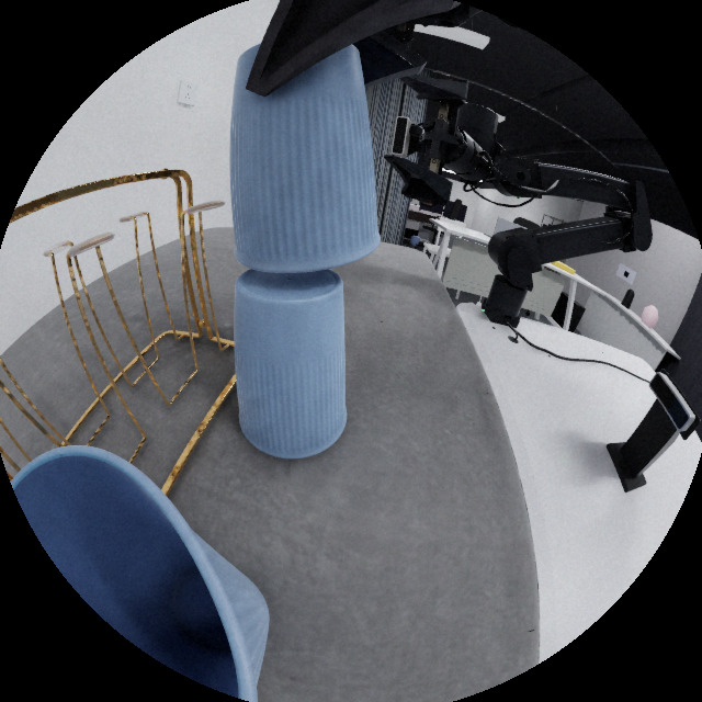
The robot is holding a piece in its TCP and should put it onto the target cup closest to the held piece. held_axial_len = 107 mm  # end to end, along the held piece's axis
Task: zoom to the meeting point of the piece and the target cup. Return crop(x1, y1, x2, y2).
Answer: crop(110, 0, 520, 410)
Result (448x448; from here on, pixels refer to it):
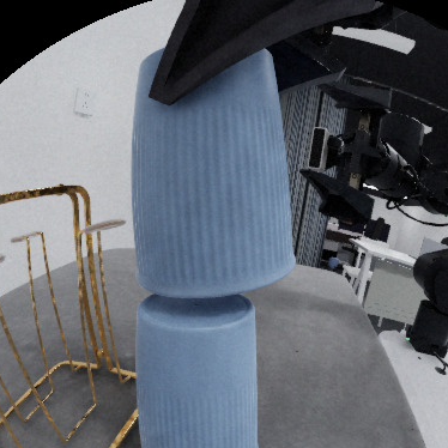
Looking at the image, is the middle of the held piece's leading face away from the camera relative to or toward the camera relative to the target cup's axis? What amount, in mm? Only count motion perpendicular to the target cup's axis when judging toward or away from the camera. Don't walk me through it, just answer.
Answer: 23.0 mm away
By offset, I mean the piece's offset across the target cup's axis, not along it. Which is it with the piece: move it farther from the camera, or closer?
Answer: Move it closer to the camera, 23.0 mm.
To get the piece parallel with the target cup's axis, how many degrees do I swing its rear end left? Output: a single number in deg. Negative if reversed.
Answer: -8
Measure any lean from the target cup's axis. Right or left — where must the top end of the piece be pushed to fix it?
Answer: It must be pushed to the right.
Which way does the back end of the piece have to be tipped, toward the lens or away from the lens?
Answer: Away from the lens
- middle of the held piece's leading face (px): [215, 260]
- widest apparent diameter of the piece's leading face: 159 px
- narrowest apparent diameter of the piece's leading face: 60 px
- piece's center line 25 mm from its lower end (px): [211, 215]
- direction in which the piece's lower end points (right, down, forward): [-0.01, 0.68, 0.74]
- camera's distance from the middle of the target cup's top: 13.3 cm
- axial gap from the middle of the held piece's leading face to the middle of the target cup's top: 15.9 mm
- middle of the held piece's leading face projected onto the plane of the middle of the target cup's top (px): [213, 288]
